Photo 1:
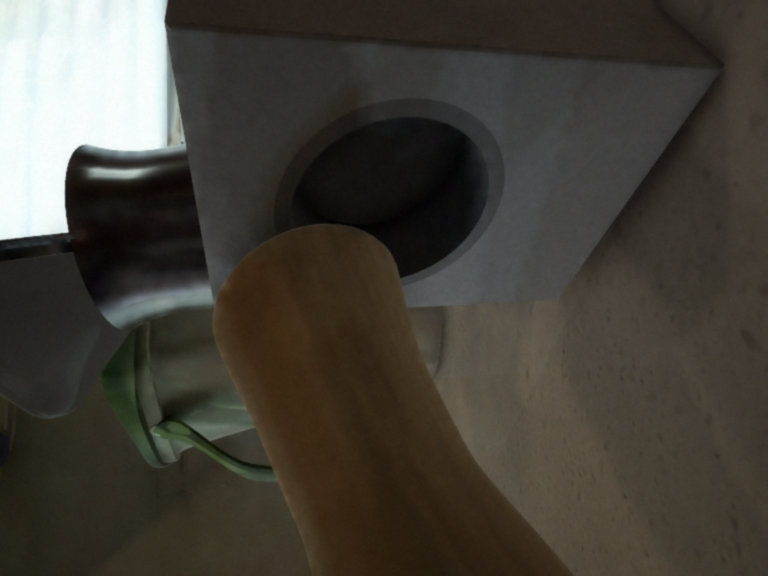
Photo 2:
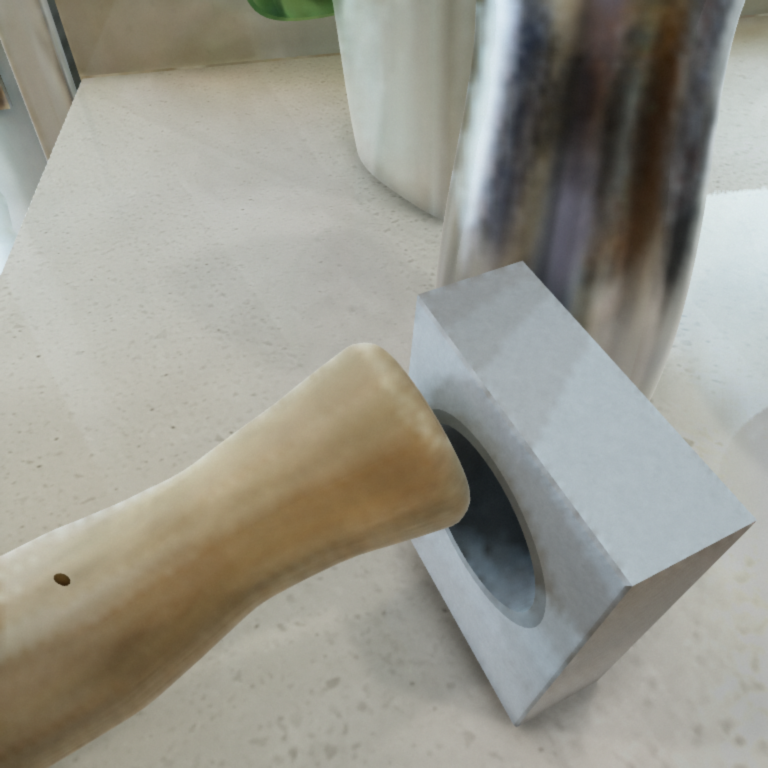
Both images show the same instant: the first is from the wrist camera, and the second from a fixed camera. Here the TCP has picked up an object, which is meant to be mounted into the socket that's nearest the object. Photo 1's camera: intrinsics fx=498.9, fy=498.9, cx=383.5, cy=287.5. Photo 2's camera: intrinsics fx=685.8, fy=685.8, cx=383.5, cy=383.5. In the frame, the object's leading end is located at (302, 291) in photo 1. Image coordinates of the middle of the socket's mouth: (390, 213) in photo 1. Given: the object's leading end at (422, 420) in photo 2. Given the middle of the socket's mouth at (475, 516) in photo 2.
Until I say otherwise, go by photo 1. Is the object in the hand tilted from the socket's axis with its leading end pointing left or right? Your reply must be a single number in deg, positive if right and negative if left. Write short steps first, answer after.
Leading end at (302, 291)
50 mm back along its center line: (395, 507)
If it were straight, that would be at (326, 530)
The difference has a component of 71.6 px right
At about 6.04 px/mm, that's 71.6 / 6.04 = 11.9 mm
Its tail end leans asin(11.9 / 50) = 14° that way, so its leading end points left
Final answer: -14

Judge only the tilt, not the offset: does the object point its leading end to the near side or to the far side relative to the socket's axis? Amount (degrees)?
0°

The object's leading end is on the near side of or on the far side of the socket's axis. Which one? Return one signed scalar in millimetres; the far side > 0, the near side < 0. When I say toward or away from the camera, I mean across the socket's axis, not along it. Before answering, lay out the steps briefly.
Photo 1: leading end at (302, 291), socket at (390, 213)
Photo 2: leading end at (422, 420), socket at (475, 516)
Let g be the gap along the axis, d the offset away from photo 1's camera, and s the offset to the right in photo 1
s ≈ -21.8 mm
In photo 1 it looks 11.5 mm out along the axis: 0.72 g + 0.69 d + 0.1 s = 11.5
In photo 2 it looks -23.5 mm across the axis (down is positive): -0.83 d + 0.55 s = -23.5
Solving: g = 5.7 mm, d = 13.9 mm
Final answer: 13.9

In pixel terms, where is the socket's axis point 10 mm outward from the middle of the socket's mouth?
(399, 248)

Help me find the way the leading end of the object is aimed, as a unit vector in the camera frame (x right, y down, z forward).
[-0.40, -0.72, 0.56]

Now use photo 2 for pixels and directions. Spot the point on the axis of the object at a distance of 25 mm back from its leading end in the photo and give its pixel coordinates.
(324, 478)

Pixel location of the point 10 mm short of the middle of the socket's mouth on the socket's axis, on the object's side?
(437, 533)

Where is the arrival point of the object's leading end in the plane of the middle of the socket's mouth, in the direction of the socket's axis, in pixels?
(445, 411)

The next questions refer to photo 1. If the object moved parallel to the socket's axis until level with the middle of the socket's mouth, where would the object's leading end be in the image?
(300, 271)

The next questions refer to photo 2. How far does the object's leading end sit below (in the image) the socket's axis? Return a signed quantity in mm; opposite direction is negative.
-24.2

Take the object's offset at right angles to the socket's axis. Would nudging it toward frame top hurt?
Yes
